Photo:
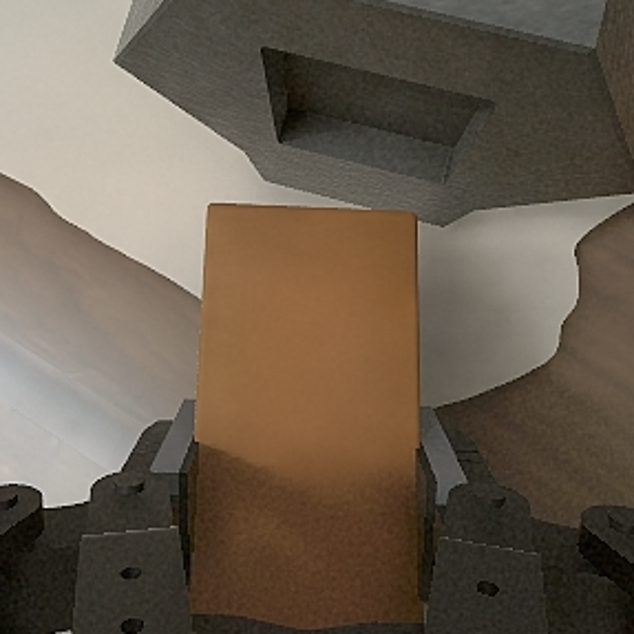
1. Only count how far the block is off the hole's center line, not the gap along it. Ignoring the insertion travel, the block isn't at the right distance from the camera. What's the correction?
Bring it closer to the camera.

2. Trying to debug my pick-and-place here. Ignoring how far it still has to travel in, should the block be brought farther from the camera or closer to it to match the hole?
Closer

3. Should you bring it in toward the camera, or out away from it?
In toward the camera

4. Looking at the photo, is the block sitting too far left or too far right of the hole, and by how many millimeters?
Too far left, 5 mm

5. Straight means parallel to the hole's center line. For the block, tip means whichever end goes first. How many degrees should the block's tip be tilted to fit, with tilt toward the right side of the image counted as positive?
12.3°

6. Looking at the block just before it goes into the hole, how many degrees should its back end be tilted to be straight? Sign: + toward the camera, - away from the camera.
-7.0°

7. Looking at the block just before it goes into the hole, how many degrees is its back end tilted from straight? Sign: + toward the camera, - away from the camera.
+7.0°
